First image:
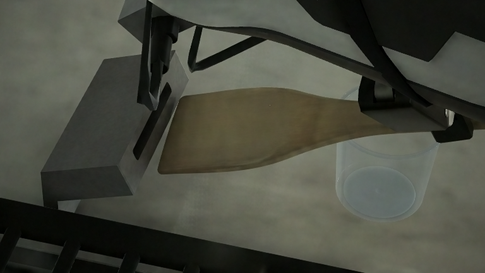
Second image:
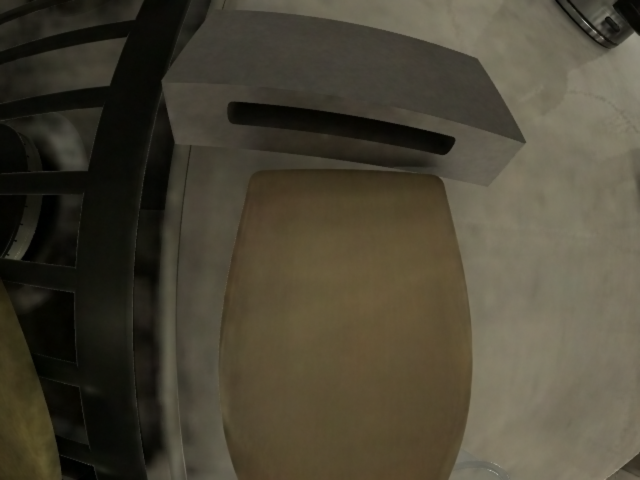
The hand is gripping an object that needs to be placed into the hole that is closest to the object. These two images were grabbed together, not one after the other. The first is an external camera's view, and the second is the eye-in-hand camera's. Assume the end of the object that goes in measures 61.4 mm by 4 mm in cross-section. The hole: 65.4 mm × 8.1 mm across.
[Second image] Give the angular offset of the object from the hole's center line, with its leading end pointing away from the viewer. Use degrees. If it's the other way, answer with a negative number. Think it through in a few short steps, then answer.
If it were straight, the object would be seen about 48° from end-on
It's seen about 49° from end-on
Its back end leans 49 - 48 = 1° away from the viewer, so its leading end points toward the viewer
So: -1
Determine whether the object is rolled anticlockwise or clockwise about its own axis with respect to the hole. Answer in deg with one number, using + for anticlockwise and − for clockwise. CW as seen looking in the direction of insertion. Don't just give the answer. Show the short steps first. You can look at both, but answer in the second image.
Across its leading end, its midline runs from x=259, y=170 to x=433, y=174
Matched to the hole, that would run from x=258, y=159 to x=428, y=184
So it's rolled about 11° anticlockwise
So: 11
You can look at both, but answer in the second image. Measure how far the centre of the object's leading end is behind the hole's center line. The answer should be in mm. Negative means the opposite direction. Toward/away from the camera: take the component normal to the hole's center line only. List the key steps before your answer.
The second image: leading end at x=347, y=170, hole at x=346, y=126
The first image: leading end at x=167, y=134, hole at x=152, y=120
Let g be the gap along the axis, d the offset away from the second image's camera, and s the offset to the right in the second image
s ≈ -0.3 mm
In the second image it looks 13.6 mm out along the axis: 0.65 g + 0.76 d = 13.6
In the first image it looks 8.1 mm out along the axis: 0.87 g + 0.39 d + 0.3 s = 8.1
Solving: g = 2.3 mm, d = 16.0 mm
So: 16.0
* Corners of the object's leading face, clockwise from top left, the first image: x=177, y=98, x=179, y=101, x=157, y=172, x=155, y=169
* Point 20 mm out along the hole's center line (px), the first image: x=182, y=117
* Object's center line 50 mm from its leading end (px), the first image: x=242, y=129
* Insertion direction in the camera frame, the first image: [-0.90, 0.09, 0.43]
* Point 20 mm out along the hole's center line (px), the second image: x=349, y=182
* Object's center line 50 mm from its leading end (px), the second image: x=348, y=337
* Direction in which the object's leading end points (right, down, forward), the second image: [0.04, -0.88, 0.47]
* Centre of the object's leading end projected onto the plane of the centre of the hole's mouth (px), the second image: x=347, y=164
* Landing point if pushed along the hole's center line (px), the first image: x=164, y=135
